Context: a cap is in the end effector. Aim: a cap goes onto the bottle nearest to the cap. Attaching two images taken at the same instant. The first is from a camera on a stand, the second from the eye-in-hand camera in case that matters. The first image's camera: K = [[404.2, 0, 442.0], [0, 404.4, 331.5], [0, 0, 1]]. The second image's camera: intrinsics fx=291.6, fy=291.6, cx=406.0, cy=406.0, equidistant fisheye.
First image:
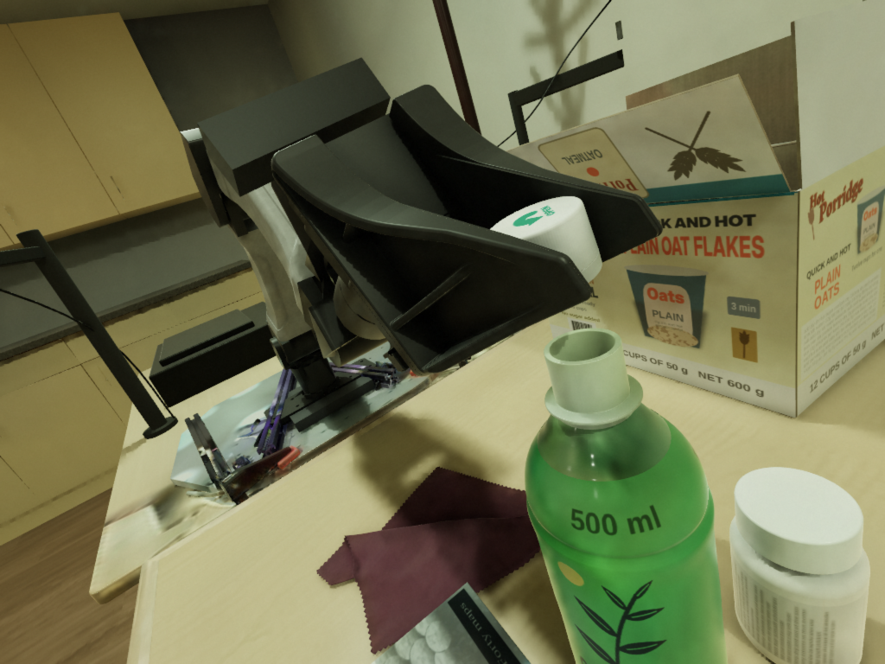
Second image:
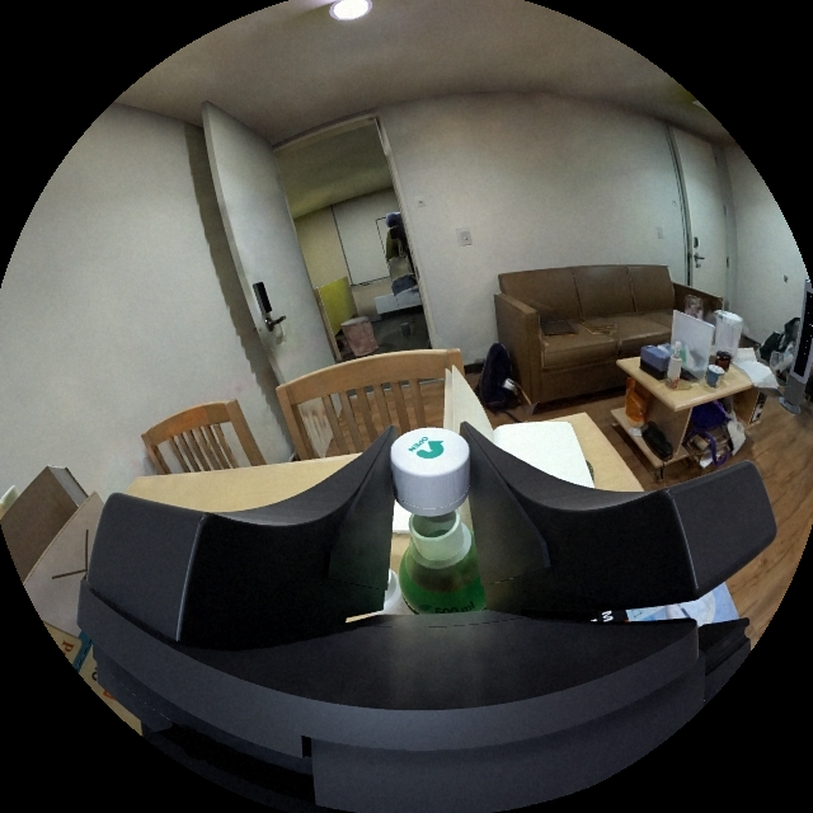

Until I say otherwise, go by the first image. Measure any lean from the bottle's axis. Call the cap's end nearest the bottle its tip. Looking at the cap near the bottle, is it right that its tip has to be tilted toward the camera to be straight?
Yes
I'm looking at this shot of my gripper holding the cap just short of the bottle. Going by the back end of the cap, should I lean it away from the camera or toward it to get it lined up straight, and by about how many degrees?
Away from the camera, 7°
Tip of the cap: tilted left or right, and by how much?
Right by 5°
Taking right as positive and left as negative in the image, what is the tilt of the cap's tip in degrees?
5°
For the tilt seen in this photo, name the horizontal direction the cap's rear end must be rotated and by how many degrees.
Right, 5°
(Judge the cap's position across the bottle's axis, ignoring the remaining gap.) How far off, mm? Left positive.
4.5 mm
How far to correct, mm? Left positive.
-4.5 mm
